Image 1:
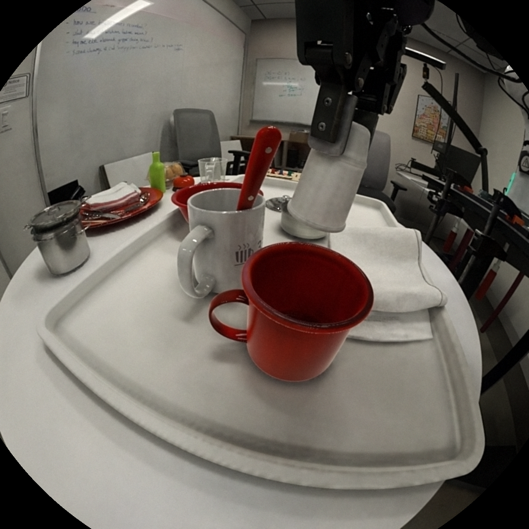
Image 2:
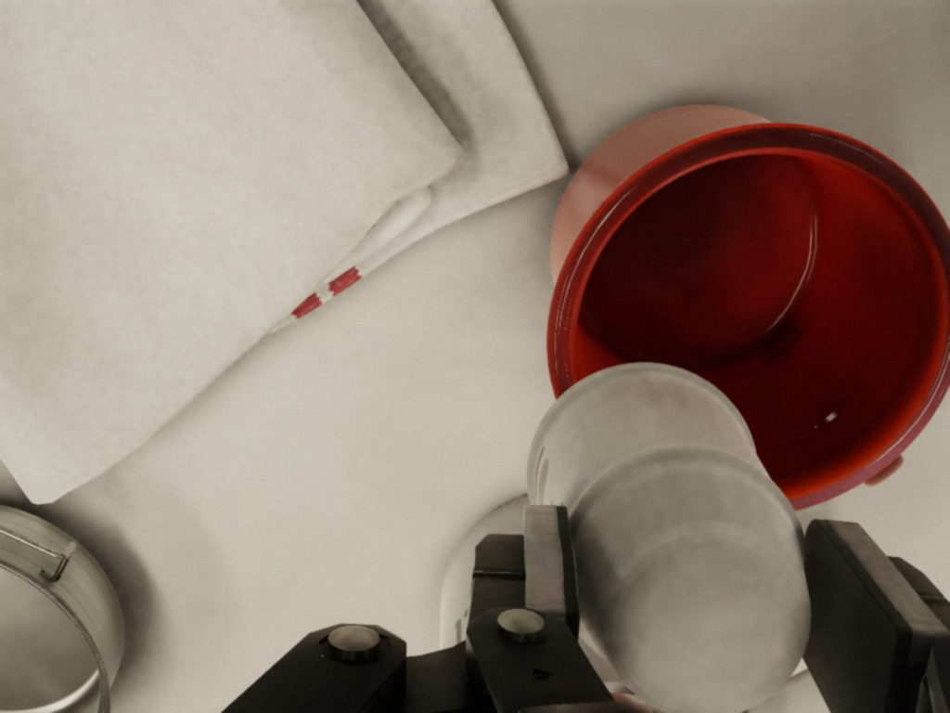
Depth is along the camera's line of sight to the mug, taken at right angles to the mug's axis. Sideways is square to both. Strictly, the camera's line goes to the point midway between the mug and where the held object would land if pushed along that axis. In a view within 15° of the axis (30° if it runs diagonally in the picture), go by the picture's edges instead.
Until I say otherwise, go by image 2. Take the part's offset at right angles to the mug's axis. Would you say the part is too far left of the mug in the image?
Yes
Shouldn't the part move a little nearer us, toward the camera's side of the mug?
Yes
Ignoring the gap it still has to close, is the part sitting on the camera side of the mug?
No
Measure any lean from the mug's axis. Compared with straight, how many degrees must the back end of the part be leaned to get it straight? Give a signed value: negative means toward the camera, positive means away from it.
+9°
